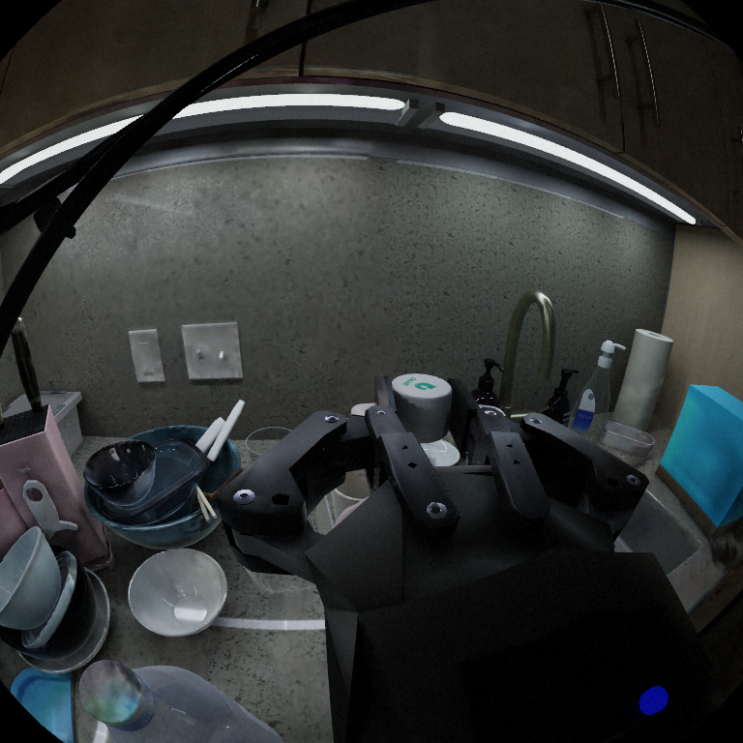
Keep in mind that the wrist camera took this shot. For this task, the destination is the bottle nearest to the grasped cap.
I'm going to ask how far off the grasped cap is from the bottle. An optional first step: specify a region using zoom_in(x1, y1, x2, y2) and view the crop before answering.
zoom_in(350, 350, 530, 530)
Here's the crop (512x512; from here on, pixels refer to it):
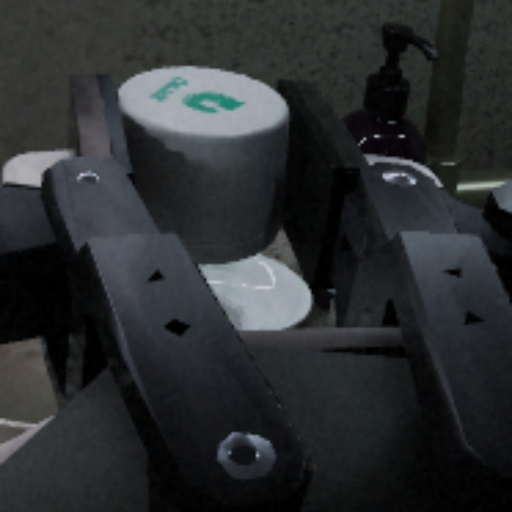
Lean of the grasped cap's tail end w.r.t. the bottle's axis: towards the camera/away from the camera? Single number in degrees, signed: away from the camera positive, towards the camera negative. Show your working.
If it were straight, the grasped cap would be seen about 60° from end-on
It's seen about 59° from end-on
Its tail end leans 60 - 59 = 1° towards the camera, so its leading end points away from the camera
So: -1
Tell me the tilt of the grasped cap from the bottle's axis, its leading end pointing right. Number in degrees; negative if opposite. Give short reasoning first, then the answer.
Leading end at (190, 215)
20 mm back along its center line: (201, 115)
If it were straight, that would be at (201, 114)
The difference has a component of 0.3 px right
At about 5.85 px/mm, that's 0.3 / 5.85 = 0.1 mm
Its tail end leans asin(0.1 / 20) = 0° that way
So: 0
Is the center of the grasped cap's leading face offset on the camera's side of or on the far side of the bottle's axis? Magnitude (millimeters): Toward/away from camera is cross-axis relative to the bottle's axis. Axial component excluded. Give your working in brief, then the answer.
Leading end at (190, 215), bottle at (179, 325)
Gap along the axis ≈ 15.6 mm
Pushed straight on, it lands at (181, 287)
Its miss has a component of 38.2 px away from the camera
Scale that way ≈ 3.16 px/mm
Offset = 38.2 / 3.16 = 12.1 mm
So: 12.1 mm to the far side
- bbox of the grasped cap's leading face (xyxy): [99, 172, 279, 267]
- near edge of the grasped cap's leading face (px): (184, 266)
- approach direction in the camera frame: [-0.04, 0.93, 0.36]
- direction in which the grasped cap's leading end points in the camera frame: [-0.04, 0.92, 0.38]
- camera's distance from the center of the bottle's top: 17.0 cm
